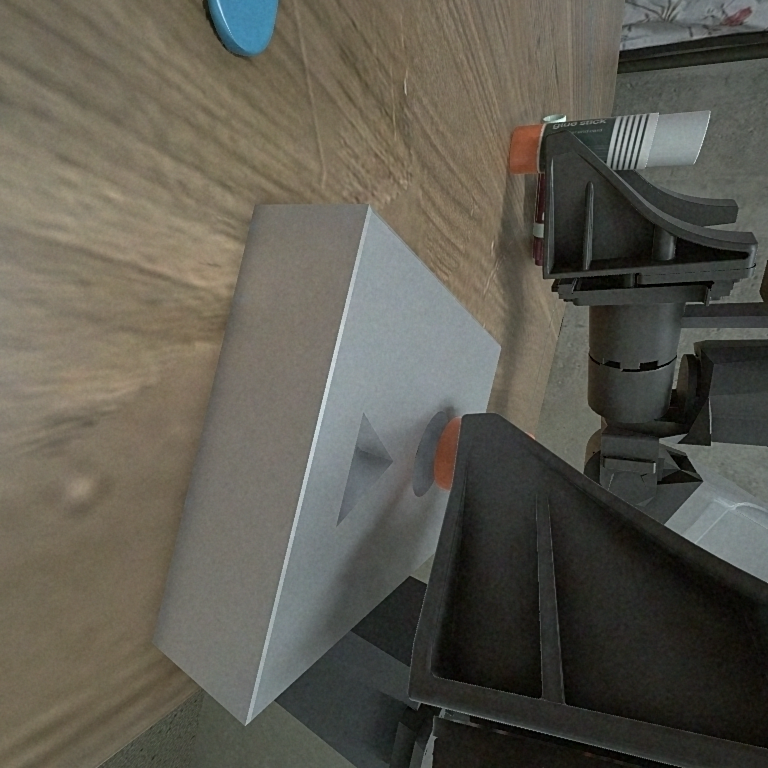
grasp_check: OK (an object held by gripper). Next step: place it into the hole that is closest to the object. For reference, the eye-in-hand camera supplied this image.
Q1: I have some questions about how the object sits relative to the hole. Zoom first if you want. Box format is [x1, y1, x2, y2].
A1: [360, 350, 530, 520]
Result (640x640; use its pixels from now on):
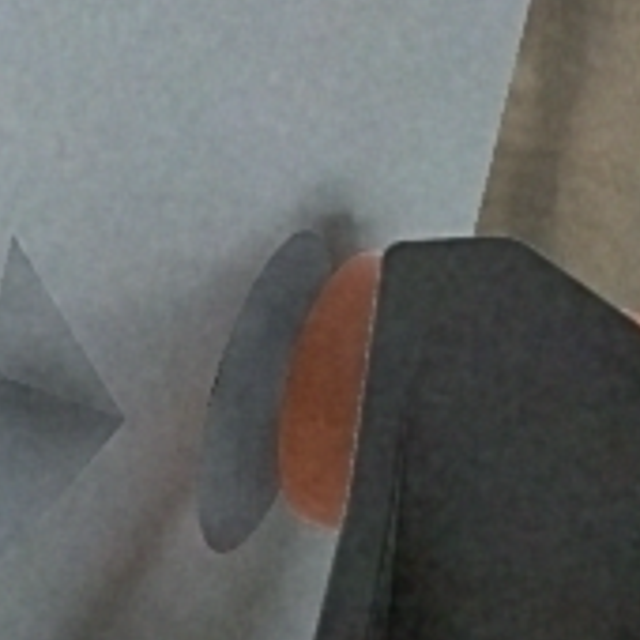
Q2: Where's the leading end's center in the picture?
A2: (345,386)
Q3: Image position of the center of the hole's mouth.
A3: (270,390)
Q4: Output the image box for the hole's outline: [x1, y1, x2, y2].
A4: [196, 230, 332, 551]
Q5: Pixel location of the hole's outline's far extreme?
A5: (314,403)
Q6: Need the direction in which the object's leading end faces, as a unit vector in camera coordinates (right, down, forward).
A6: [-0.81, -0.17, 0.57]
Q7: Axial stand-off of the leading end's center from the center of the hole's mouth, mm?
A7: 4.5 mm
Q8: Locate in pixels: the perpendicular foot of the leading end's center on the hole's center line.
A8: (315,405)
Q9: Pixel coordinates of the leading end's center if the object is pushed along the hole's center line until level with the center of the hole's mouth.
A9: (302,372)
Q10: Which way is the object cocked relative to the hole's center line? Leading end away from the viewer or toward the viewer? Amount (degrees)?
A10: Away, 8 deg
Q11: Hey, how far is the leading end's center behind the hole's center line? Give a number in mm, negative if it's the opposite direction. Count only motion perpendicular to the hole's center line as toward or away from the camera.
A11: +8.4
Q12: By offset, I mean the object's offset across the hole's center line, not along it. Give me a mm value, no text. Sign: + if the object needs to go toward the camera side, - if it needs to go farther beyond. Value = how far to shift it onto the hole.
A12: 8.4
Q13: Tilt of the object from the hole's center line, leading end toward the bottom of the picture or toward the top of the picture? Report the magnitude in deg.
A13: Down, 1 deg
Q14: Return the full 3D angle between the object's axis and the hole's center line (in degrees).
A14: 8 deg
